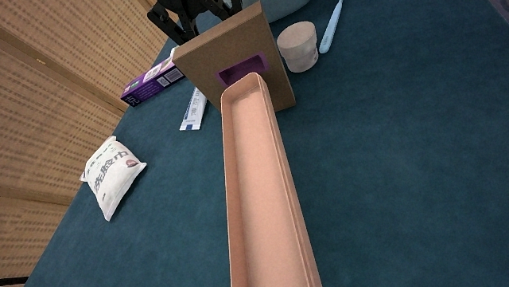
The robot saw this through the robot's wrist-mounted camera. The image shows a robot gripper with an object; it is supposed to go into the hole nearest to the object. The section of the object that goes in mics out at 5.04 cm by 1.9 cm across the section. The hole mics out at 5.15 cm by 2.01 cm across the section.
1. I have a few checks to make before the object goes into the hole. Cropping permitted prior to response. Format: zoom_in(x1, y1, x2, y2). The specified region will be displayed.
zoom_in(110, 0, 360, 250)
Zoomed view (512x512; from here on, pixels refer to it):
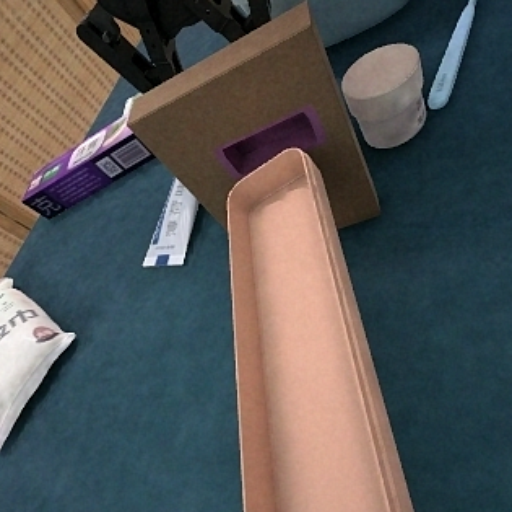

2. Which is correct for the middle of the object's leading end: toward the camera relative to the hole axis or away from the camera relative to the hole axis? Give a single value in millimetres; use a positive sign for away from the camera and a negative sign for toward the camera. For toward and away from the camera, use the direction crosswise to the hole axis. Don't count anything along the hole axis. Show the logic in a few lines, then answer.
Leading end at (271, 175), hole at (269, 146)
Gap along the axis ≈ 18.8 mm
Pushed straight in, it lands at (270, 153)
Its miss has a component of 7.0 px away from the camera
Scale that way ≈ 1.55 px/mm
Offset = 7.0 / 1.55 = 4.5 mm
Final answer: +4.5

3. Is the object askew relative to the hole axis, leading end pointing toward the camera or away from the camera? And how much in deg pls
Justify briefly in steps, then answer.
If it were straight, the object would be seen about 40° from end-on
It's seen about 39° from end-on
Its tail end leans 40 - 39 = 1° toward the camera, so its leading end points away from the camera
Final answer: 1° away

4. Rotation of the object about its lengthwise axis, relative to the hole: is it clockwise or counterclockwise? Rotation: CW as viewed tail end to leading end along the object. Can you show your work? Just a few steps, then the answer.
Across its leading end, its midline runs from (244, 193) to (300, 156)
Matched to the hole, that would run from (241, 190) to (302, 160)
So it's rolled about 8° counterclockwise
Final answer: Counterclockwise

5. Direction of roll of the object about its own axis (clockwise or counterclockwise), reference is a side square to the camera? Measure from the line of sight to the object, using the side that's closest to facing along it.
Counterclockwise

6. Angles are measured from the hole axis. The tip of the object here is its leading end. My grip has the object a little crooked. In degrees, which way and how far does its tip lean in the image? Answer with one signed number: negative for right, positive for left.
5°

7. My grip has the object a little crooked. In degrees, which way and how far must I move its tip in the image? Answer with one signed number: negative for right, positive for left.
-5°
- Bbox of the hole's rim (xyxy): [220, 110, 319, 176]
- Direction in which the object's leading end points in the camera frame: [-0.14, -0.83, 0.54]
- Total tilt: 6°
